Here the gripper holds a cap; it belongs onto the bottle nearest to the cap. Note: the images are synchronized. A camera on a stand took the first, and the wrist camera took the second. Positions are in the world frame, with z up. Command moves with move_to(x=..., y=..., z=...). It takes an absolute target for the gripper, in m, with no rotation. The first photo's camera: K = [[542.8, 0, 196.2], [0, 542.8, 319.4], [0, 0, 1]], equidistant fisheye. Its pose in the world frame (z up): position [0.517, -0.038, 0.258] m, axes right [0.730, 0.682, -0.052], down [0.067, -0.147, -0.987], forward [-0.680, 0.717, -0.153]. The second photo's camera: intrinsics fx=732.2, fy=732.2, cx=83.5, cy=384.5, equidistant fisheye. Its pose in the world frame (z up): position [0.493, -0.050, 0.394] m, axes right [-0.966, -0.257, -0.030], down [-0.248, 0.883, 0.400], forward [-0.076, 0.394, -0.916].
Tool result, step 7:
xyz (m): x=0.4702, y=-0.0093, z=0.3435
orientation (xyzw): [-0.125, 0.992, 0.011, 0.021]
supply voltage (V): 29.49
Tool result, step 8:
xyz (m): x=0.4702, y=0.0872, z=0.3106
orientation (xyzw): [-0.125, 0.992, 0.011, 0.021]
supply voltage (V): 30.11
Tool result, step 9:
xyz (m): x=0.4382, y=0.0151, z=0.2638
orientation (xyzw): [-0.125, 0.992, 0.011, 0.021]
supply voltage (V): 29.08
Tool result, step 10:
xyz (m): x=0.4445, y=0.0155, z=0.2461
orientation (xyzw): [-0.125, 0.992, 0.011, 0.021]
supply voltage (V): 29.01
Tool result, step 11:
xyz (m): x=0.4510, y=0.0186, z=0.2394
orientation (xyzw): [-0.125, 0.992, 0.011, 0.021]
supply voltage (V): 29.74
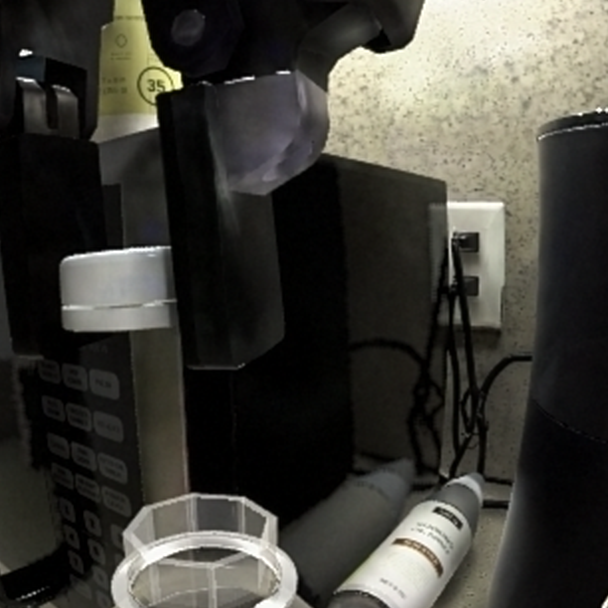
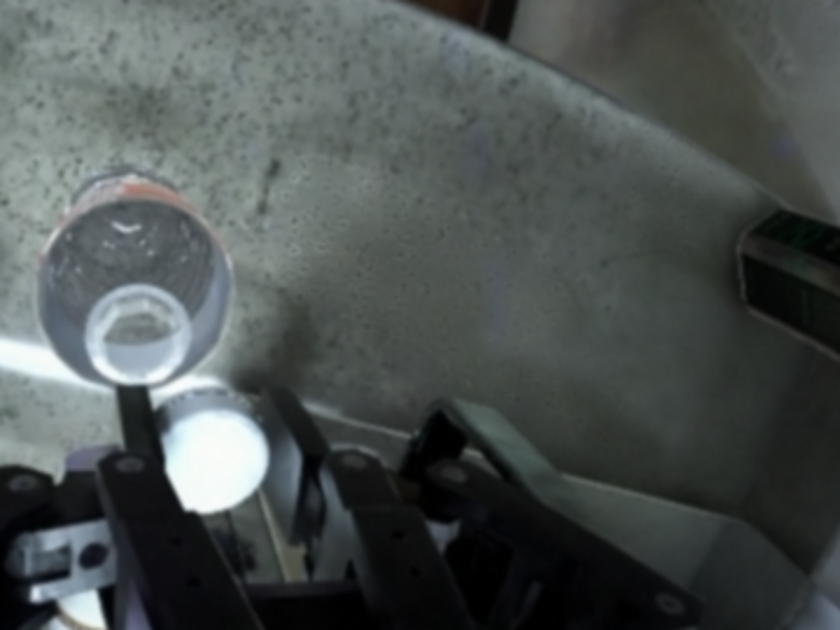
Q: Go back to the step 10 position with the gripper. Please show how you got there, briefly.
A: Now at x=0.4510, y=0.0186, z=0.2394
Move by x=-0.0065, y=-0.0031, z=0.0067
x: 0.4510 - 0.0065 = 0.4445
y: 0.0186 - 0.0031 = 0.0155
z: 0.2394 + 0.0067 = 0.2461
So: move_to(x=0.4445, y=0.0155, z=0.2461)
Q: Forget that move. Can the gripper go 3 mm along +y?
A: move_to(x=0.4510, y=0.0216, z=0.2394)
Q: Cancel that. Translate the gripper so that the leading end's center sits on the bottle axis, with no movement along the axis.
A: move_to(x=0.4673, y=0.0110, z=0.2394)
